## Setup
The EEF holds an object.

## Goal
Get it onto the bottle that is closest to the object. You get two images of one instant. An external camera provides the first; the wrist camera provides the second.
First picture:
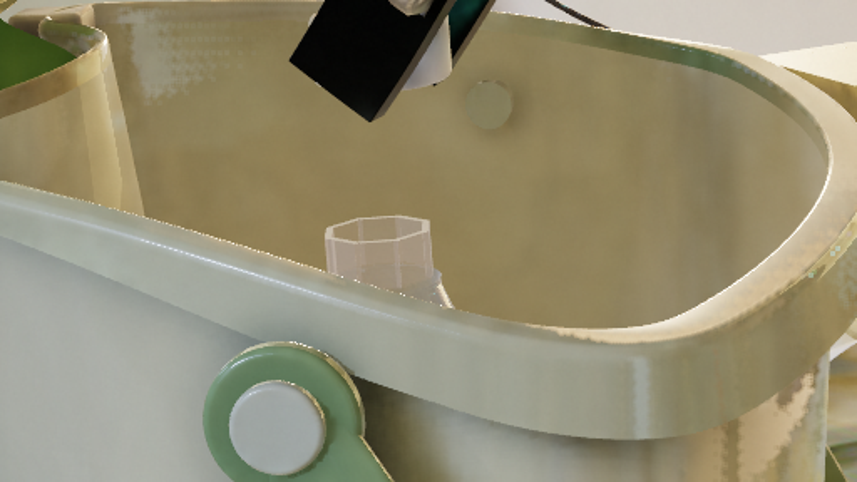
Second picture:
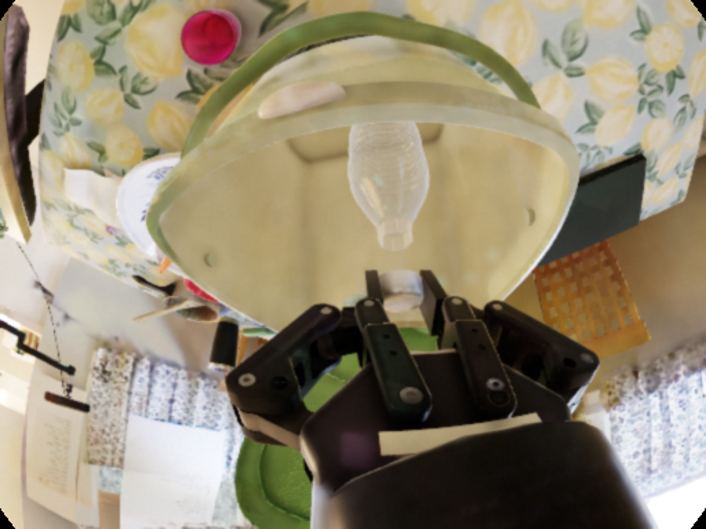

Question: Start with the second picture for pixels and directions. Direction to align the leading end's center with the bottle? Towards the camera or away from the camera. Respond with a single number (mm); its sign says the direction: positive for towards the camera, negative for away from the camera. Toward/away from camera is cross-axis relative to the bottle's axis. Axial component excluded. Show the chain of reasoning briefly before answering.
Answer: The second picture: leading end at x=398, y=281, bottle at x=395, y=241
The first picture: leading end at x=383, y=79, bottle at x=377, y=229
Let g be the gap along the axis, d the offset away from the second picture's camera, and s the offset to the right in the second picture
s ≈ -0.3 mm
In the second picture it looks 23.4 mm out along the axis: 0.81 g + 0.58 d = 23.4
In the first picture it looks 3.7 mm across the axis (right is positive): -0.96 d - 0.27 s = 3.7
Solving: g = 31.6 mm, d = -3.8 mm
Final answer: -3.8
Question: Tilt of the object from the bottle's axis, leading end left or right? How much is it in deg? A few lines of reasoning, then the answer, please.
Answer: Leading end at x=398, y=281
10 mm back along its center line: x=399, y=296
If it were straight, that would be at x=399, y=296
The difference has a component of 0.3 px right
At about 1.76 px/mm, that's 0.3 / 1.76 = 0.2 mm
Its rear end leans asin(0.2 / 10) = 1° that way, so its leading end points left
Final answer: Left, 1 deg
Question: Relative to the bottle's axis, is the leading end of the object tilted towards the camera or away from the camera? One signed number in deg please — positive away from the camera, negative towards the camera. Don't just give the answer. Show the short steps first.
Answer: If it were straight, the object would be seen about 62° from end-on
It's seen about 61° from end-on
Its rear end leans 62 - 61 = 1° towards the camera, so its leading end points away from the camera
Final answer: 1
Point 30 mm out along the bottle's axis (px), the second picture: x=398, y=281
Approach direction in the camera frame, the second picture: [0.01, -0.85, 0.52]
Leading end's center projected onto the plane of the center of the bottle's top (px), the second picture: x=394, y=237
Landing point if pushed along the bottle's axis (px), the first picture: x=394, y=228
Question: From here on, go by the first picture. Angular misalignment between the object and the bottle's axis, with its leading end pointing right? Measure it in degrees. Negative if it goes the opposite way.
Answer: -1
